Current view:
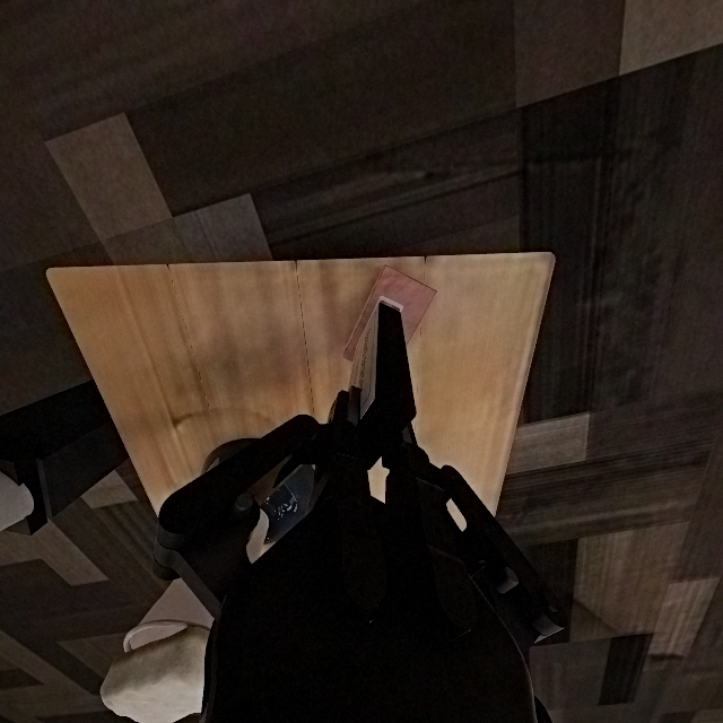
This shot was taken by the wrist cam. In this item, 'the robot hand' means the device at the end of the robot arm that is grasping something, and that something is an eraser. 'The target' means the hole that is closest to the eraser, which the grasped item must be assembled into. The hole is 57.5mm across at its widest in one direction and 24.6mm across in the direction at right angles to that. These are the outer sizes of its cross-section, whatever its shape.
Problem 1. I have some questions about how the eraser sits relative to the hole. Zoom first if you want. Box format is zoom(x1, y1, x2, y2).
zoom(250, 220, 510, 480)
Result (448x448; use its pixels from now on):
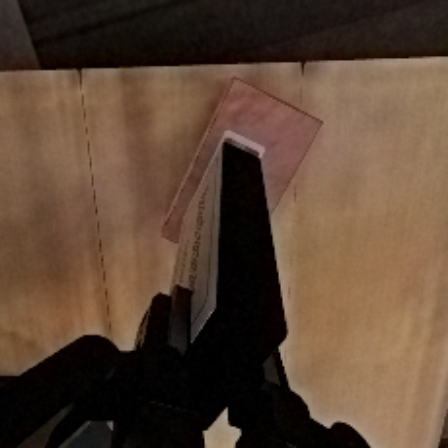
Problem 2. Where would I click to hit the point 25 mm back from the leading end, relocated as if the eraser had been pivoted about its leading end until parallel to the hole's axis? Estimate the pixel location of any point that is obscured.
[222, 200]
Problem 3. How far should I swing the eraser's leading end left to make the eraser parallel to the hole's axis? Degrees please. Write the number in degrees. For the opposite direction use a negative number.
4
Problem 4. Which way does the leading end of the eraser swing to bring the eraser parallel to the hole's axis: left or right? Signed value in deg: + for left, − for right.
4
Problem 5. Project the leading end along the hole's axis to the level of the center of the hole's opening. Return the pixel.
[217, 180]
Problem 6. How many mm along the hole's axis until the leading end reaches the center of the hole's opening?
Unclear when looking along the axis: probably 20 to 48 mm. A look from the side would settle it.
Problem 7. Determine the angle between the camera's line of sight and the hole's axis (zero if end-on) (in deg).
13
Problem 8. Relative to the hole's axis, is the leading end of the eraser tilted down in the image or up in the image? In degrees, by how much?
13° up
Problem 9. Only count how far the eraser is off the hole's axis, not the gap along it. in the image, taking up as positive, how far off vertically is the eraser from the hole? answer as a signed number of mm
+2.9 mm
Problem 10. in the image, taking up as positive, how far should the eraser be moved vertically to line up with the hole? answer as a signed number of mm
-2.9 mm
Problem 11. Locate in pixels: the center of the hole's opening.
[223, 185]
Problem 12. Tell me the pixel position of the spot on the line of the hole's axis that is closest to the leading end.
[225, 194]
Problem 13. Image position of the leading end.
[219, 190]
